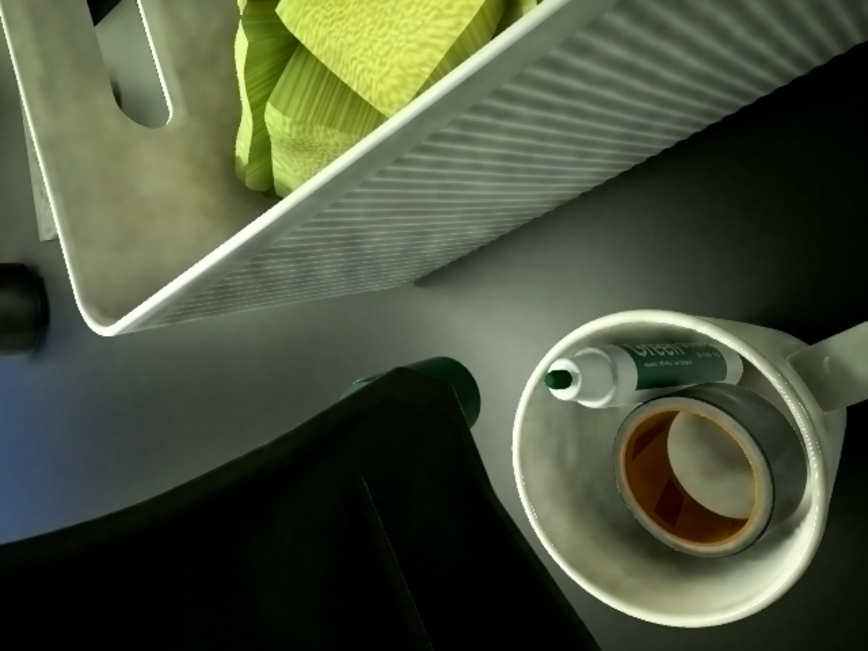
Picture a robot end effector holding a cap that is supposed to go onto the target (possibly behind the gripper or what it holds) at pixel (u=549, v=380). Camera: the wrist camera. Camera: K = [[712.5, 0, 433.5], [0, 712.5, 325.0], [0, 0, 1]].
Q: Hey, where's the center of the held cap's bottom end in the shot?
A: (447, 395)
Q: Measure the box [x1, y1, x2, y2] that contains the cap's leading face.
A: [415, 355, 482, 434]
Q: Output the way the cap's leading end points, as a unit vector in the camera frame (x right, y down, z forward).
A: [0.58, -0.19, 0.79]
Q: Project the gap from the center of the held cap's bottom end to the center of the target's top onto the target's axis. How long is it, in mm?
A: 43 mm
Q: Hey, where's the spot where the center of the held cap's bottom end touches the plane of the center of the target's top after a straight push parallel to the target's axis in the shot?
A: (549, 371)
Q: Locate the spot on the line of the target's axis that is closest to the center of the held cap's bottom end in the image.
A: (447, 406)
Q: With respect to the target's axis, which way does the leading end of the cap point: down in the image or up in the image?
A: Up
